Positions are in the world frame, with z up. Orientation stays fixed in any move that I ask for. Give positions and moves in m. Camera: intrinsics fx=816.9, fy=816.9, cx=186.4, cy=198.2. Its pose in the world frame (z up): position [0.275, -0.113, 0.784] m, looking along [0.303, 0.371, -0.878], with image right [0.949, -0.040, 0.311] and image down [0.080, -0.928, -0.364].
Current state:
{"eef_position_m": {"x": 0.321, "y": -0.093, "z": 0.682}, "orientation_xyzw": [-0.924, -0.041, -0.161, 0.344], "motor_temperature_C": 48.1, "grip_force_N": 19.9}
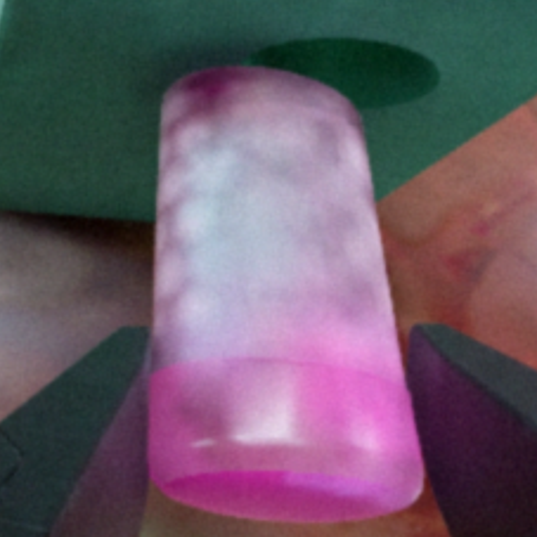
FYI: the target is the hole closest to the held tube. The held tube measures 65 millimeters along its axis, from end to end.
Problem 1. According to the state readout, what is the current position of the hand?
{"x": 0.321, "y": -0.093, "z": 0.682}
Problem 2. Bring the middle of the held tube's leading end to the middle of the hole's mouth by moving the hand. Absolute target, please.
{"x": 0.333, "y": -0.088, "z": 0.688}
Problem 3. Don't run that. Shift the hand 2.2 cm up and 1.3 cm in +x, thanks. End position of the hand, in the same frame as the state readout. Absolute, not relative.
{"x": 0.334, "y": -0.093, "z": 0.704}
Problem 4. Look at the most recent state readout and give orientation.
[-0.924, -0.041, -0.161, 0.344]
